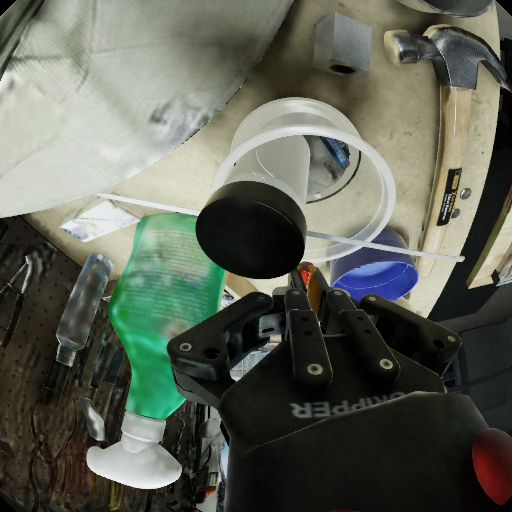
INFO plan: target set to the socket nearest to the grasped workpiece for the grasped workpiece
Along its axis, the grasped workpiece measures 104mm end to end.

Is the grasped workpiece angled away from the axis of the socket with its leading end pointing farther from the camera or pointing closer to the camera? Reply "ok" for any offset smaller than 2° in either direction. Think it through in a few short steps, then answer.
Leading end at (307, 265)
10 mm back along its center line: (304, 277)
If it were straight, that would be at (304, 278)
The difference has a component of 1.1 px farther from the camera
At about 0.75 px/mm, that's 1.1 / 0.75 = 1.5 mm
Its back end leans asin(1.5 / 10) = 9° that way, so its leading end points closer to the camera
Answer: Closer
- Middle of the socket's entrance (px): (342, 69)
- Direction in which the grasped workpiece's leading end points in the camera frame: [0.04, -0.82, -0.57]

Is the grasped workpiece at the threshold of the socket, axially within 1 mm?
No
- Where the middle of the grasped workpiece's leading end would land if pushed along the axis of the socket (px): (337, 70)
